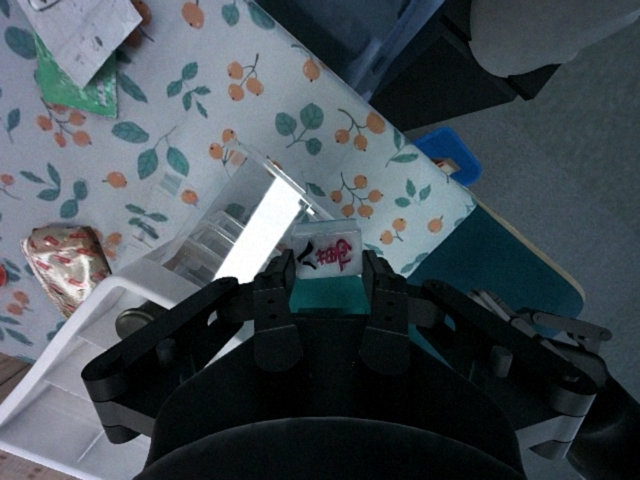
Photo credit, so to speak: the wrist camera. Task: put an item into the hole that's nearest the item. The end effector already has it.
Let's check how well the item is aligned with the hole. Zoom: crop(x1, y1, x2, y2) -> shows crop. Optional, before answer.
crop(280, 200, 440, 360)
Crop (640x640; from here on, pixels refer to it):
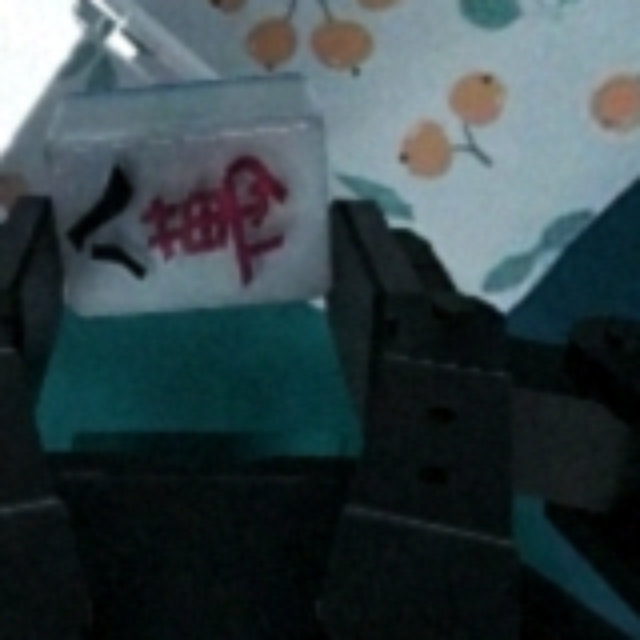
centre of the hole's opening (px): [217, 479]
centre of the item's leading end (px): [200, 279]
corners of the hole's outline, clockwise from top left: [73, 431], [346, 431], [385, 536], [64, 538]
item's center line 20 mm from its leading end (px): [189, 176]
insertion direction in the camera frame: [-0.03, 0.94, 0.33]
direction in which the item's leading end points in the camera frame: [0.11, 0.91, 0.40]
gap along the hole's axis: 25.7 mm
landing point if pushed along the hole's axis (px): [194, 404]
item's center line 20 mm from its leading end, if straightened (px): [205, 172]

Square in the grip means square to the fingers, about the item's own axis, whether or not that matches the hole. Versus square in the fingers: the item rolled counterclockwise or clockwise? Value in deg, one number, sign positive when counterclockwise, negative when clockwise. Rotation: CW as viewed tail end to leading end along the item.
0.0

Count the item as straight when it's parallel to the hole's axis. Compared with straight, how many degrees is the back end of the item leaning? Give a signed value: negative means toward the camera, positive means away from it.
-5.1°

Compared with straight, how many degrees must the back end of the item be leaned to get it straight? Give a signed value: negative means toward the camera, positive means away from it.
+5.1°

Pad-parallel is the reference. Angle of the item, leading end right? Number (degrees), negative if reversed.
6.1

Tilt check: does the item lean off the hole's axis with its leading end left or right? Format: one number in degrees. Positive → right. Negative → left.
7.5

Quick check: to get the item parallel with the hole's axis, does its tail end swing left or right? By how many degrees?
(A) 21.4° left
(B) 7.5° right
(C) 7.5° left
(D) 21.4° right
B

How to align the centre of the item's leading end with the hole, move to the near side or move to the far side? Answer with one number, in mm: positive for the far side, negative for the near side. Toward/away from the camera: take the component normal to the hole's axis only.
-20.9

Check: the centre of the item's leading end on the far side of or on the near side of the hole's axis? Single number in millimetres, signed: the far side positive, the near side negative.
20.9

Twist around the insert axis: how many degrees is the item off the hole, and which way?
4.1°, clockwise

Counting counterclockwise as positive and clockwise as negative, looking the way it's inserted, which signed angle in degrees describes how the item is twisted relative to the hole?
-4.1°

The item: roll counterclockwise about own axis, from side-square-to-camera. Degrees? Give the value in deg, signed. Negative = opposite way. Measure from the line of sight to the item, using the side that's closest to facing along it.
-2.7

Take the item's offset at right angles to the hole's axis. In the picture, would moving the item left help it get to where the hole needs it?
No

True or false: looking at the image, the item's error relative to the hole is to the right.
False
